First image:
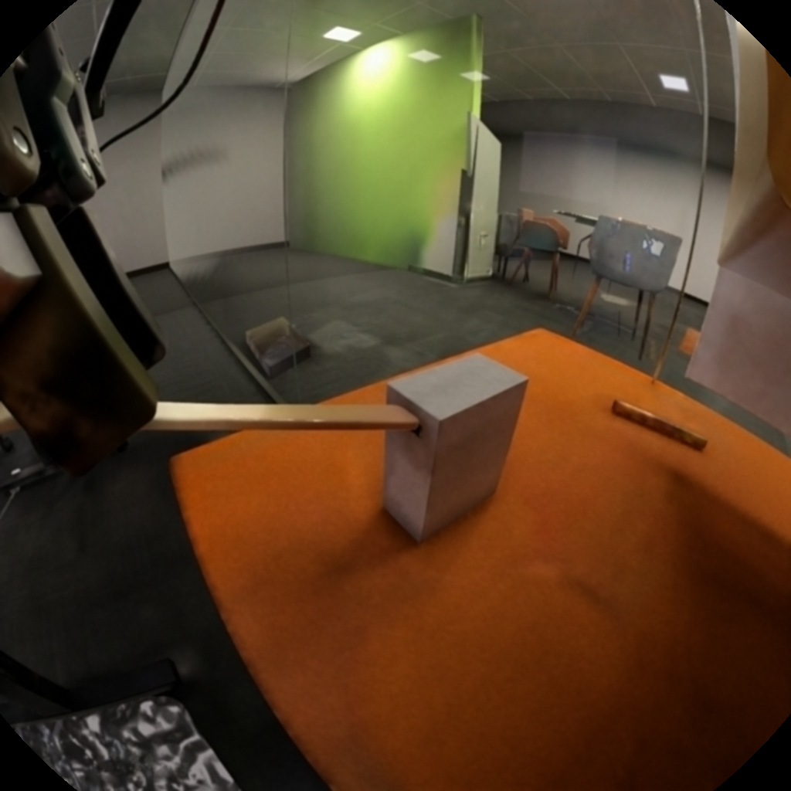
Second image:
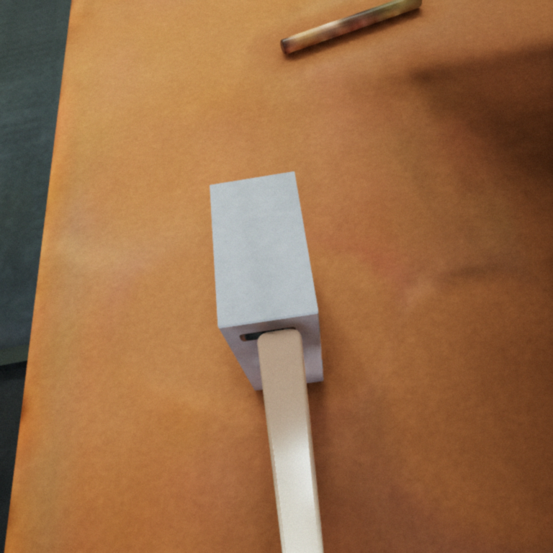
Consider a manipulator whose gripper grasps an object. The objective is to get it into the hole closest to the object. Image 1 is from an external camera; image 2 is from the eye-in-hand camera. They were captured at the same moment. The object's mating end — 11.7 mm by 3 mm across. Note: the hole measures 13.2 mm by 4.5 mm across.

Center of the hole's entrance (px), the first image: (407, 422)
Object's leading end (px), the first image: (409, 417)
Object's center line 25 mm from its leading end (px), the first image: (345, 417)
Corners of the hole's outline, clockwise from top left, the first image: (395, 407), (420, 426), (419, 437), (394, 418)
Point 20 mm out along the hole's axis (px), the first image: (356, 443)
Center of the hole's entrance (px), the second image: (268, 334)
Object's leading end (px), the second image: (278, 333)
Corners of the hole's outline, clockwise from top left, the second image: (243, 334), (290, 327), (292, 333), (246, 340)
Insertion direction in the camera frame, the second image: [-0.11, -0.87, 0.48]
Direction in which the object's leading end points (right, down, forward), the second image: [-0.08, -0.64, 0.77]
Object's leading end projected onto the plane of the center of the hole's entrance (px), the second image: (277, 326)
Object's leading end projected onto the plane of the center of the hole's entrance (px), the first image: (414, 415)

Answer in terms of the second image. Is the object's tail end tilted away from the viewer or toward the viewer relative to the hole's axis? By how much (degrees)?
21 degrees toward

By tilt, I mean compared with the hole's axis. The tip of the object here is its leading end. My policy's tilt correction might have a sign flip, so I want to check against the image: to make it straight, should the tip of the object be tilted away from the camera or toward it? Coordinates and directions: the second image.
The tip should be tilted toward the camera.

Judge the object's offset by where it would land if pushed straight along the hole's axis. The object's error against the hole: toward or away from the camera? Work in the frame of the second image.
Toward

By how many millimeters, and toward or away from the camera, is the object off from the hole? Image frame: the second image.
4.9 mm toward the camera.

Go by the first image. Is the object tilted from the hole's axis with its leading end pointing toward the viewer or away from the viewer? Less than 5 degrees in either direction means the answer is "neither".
Away

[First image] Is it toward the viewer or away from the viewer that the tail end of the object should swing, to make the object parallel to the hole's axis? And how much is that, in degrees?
16 degrees away
